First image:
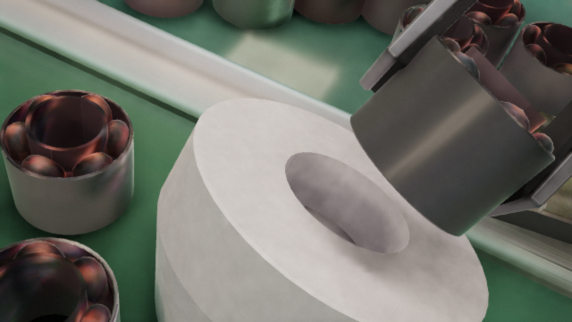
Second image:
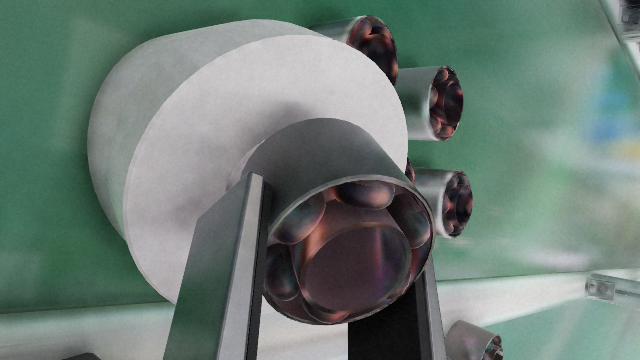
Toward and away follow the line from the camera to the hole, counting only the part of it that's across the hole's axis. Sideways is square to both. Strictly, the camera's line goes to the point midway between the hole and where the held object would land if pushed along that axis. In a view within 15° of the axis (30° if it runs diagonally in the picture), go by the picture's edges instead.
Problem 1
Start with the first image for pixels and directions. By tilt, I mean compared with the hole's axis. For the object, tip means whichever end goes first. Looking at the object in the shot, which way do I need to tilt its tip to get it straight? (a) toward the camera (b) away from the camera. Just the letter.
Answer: b

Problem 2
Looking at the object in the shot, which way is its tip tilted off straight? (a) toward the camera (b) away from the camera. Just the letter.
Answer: a

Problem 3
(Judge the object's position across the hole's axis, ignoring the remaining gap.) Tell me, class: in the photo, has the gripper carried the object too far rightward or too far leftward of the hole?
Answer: It has carried it too far rightward.

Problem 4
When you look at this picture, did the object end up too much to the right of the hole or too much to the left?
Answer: right

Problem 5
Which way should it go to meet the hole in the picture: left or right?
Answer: Left

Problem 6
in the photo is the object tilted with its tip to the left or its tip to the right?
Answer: left

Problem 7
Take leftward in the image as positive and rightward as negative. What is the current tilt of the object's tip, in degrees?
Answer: 10.9°

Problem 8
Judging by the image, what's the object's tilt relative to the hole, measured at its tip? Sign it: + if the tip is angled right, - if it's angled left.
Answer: -10.9°

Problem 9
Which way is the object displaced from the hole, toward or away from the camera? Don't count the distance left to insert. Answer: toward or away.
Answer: toward

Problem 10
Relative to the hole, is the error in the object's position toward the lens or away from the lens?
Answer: Toward the lens
